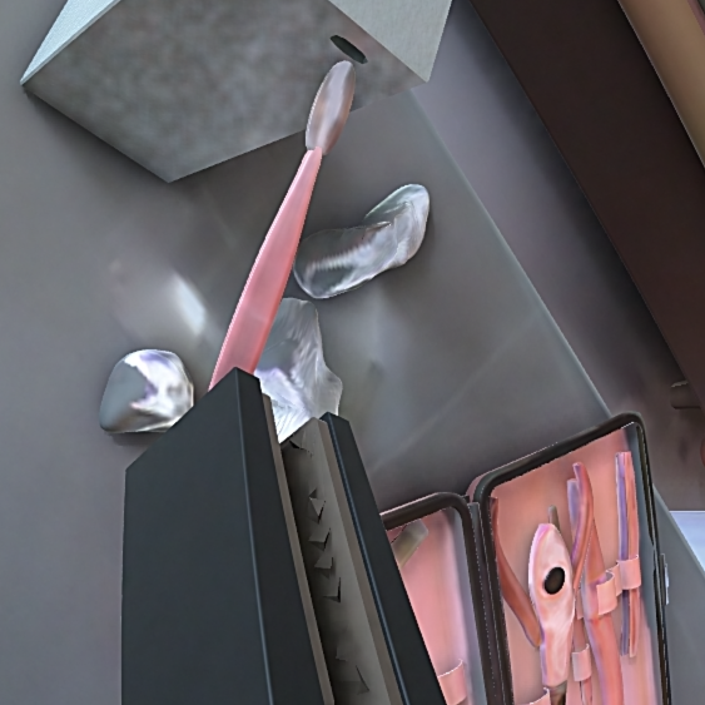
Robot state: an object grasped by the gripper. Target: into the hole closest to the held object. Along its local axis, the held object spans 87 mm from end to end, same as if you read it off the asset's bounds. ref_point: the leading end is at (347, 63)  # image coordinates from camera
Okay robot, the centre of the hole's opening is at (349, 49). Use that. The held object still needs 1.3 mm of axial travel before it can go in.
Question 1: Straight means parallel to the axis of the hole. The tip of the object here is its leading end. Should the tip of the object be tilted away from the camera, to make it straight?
Yes

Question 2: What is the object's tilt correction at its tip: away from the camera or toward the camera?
The tip needs 11° away from the camera.

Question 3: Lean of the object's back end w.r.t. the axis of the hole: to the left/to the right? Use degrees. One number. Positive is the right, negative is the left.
0

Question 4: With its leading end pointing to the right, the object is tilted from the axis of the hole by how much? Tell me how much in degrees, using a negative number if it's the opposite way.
0

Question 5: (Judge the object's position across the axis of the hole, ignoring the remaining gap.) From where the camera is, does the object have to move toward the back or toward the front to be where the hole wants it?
front

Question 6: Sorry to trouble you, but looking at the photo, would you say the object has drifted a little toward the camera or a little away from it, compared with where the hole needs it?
away
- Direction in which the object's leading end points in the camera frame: [0.30, -0.89, 0.35]
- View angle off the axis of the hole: 54°
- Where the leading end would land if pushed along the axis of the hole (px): (349, 57)
